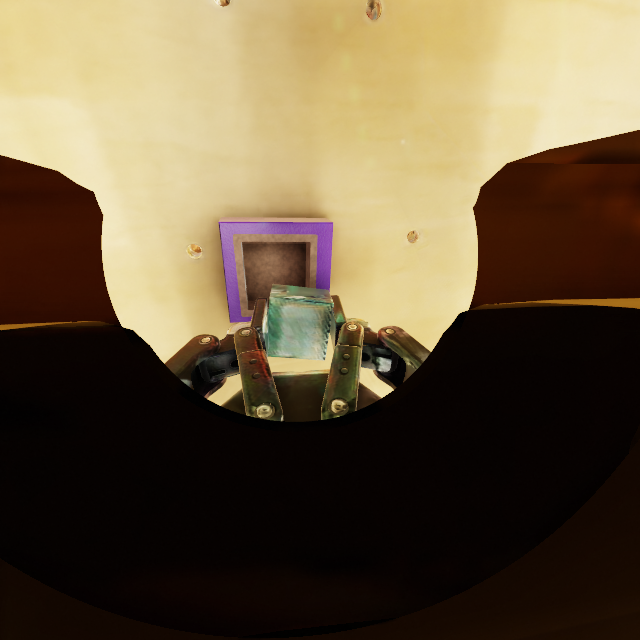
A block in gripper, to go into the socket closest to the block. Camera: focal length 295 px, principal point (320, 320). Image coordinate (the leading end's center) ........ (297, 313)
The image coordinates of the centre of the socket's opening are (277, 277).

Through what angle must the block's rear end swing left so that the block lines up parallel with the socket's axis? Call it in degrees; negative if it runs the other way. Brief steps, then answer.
Leading end at (297, 313)
20 mm back along its center line: (298, 326)
If it were straight, that would be at (302, 326)
The difference has a component of 3.9 px left
At about 1.59 px/mm, that's 3.9 / 1.59 = 2.5 mm
Its rear end leans asin(2.5 / 20) = 7° that way, so its leading end points right
So: -7

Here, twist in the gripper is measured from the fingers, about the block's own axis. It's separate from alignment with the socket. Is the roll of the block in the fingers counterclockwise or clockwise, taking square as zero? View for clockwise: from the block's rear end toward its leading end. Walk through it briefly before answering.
Across its leading end, its midline runs from (270, 311) to (324, 316)
Square in the fingers, that would run from (270, 314) to (325, 312)
So it's rolled about 8° clockwise
So: clockwise

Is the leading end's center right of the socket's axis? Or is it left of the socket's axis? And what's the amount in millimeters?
right, 6.0 mm

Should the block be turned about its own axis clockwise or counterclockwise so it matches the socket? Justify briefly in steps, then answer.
Across its leading end, its midline runs from (270, 311) to (324, 316)
Matched to the socket, that would run from (270, 313) to (325, 313)
So it's rolled about 6° clockwise
So: counterclockwise

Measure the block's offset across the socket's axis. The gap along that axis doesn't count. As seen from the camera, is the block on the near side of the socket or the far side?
far

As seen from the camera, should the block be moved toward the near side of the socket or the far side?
near
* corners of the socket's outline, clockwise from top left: (240, 241), (310, 241), (309, 307), (246, 310)
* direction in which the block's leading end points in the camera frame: [-0.08, -0.42, 0.90]
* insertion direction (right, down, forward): [-0.21, -0.44, 0.87]
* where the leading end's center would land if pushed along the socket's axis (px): (296, 309)
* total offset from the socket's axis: 27.8 mm
